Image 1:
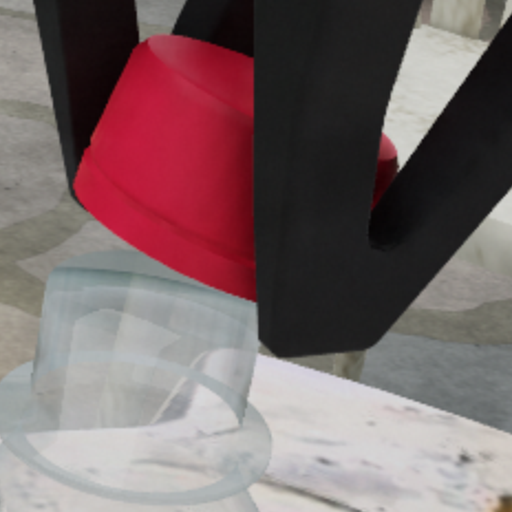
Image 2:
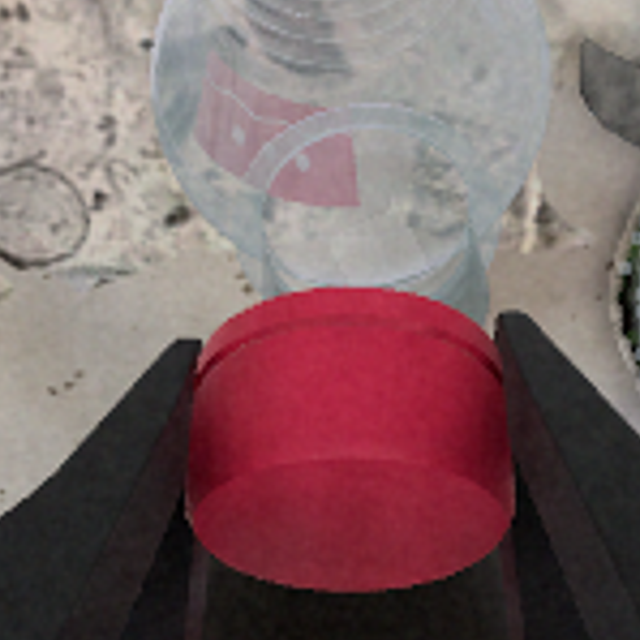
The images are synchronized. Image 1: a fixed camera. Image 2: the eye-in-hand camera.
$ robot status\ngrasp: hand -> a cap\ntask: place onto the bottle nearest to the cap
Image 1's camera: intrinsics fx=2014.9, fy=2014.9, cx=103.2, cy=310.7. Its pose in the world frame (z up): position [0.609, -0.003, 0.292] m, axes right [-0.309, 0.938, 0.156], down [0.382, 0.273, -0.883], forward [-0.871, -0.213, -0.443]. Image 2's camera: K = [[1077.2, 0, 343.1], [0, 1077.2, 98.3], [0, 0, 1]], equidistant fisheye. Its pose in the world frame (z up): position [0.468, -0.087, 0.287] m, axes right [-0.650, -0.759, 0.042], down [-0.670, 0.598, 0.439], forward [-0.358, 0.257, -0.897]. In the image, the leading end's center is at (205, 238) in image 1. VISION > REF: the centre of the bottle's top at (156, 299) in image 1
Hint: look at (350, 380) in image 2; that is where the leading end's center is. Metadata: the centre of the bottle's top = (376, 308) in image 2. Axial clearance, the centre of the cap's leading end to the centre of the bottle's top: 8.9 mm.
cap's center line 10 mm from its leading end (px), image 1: (243, 158)
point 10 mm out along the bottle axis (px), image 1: (171, 219)
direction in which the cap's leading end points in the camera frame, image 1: [-0.40, 0.86, 0.32]
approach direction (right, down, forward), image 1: [-0.16, 0.88, 0.44]
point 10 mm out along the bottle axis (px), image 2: (383, 367)
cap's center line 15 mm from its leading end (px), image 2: (349, 508)
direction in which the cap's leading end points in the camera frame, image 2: [0.01, -0.66, 0.75]
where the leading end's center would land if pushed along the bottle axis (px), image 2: (346, 327)
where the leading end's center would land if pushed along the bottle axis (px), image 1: (191, 309)
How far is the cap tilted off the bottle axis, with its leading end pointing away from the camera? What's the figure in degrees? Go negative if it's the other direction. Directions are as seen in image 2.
-15
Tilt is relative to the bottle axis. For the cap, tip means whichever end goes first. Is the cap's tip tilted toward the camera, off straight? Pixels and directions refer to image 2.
Yes.
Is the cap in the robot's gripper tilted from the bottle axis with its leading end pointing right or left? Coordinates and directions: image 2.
right
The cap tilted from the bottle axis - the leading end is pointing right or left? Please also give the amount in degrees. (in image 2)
right, 4°
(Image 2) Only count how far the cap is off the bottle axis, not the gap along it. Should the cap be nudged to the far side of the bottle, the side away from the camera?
No
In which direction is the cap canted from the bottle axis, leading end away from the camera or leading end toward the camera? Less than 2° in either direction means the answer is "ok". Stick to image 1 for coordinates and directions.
toward
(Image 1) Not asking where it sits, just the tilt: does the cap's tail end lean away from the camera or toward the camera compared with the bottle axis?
away
